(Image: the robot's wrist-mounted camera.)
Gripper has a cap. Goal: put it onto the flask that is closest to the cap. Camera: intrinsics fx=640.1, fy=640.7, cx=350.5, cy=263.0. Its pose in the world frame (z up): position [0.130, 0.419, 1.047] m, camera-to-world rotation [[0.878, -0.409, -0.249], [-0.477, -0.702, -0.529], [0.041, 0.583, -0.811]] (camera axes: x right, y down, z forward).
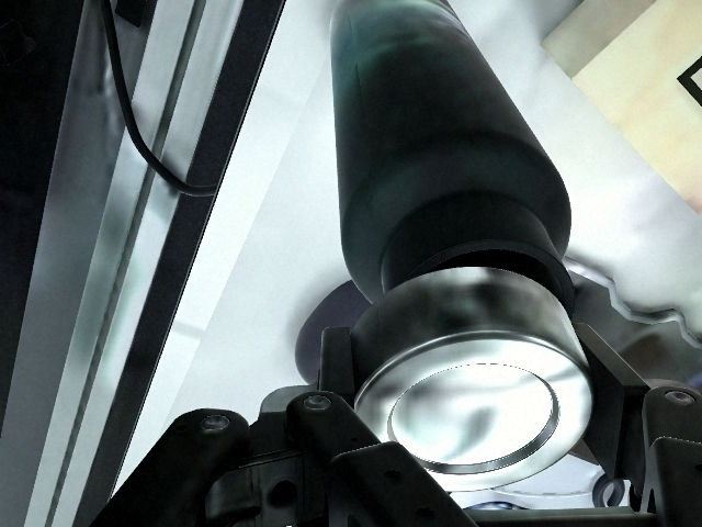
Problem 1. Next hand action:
Shift the cap 8 mm to the right and 2 mm nearer to the camera. Then slide it straight on.

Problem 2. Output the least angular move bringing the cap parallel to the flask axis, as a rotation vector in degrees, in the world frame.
[-1, 2, 0]

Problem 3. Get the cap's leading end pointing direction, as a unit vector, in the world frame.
[0.03, 0.02, -1.00]

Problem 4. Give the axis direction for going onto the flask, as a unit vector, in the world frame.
[0.00, 0.00, -1.00]

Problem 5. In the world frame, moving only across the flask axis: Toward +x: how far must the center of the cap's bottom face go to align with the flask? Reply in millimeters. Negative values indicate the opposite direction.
9
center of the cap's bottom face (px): (457, 353)
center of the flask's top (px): (481, 317)
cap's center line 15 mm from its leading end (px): (467, 399)
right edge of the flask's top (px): (576, 292)
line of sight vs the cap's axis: 47°
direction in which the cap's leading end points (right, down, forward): [-0.03, -0.61, 0.79]
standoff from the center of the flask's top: 8 mm
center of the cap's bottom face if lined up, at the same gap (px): (488, 339)
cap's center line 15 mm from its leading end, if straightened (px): (468, 398)
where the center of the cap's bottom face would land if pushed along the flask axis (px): (451, 331)
